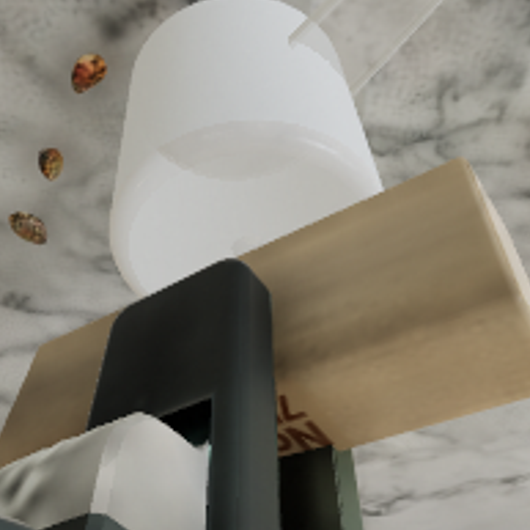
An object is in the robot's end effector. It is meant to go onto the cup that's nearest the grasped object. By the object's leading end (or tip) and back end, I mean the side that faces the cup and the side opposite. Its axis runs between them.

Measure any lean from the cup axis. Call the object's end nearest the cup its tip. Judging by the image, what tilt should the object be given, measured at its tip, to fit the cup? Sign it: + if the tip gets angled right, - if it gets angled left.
-7°

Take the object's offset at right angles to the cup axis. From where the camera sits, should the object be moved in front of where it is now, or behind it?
in front

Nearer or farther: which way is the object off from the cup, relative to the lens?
Farther

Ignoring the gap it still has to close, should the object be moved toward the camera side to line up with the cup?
Yes

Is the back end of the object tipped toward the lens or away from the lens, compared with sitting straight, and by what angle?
Toward the lens, 4°

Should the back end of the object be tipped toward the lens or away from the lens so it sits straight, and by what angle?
Away from the lens, 4°

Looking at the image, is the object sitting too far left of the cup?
Yes

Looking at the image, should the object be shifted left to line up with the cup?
No
